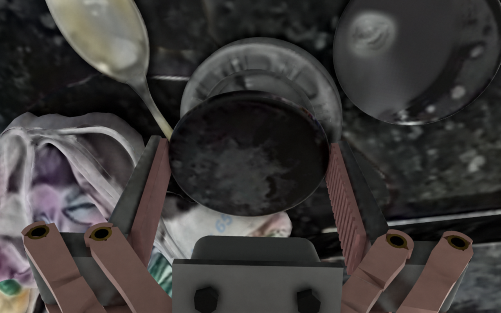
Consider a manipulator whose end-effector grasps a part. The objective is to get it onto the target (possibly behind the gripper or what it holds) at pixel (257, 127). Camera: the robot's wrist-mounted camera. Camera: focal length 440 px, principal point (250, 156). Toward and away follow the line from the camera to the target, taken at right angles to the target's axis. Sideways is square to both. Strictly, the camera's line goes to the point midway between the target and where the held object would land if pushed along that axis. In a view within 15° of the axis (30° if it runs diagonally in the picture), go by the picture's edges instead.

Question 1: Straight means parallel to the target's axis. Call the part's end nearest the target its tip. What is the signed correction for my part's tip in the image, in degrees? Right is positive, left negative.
15°
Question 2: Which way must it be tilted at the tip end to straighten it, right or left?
right
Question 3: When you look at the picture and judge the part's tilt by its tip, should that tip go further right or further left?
The tip should go further right.
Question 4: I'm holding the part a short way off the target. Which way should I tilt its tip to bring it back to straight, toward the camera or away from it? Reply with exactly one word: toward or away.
away
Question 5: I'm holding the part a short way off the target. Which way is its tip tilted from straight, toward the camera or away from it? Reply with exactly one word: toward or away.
toward
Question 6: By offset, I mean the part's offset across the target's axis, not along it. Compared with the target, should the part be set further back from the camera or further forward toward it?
Further forward
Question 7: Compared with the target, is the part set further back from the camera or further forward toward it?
Further back
